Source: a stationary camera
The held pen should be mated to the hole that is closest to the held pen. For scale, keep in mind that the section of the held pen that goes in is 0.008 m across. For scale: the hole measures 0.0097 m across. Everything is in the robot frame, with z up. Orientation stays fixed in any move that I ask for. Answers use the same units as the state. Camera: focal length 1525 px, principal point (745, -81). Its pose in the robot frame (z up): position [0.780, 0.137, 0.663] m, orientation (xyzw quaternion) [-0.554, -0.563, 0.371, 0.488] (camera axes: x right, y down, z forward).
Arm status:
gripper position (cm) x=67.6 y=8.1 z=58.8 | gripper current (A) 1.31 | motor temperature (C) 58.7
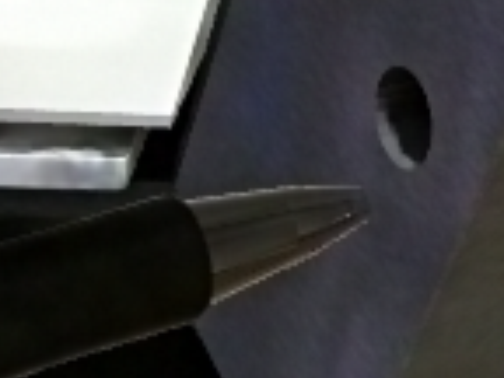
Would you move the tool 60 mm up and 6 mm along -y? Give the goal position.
x=67.6 y=7.5 z=64.8

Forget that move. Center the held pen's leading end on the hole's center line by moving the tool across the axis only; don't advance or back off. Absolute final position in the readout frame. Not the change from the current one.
x=67.8 y=8.3 z=59.8
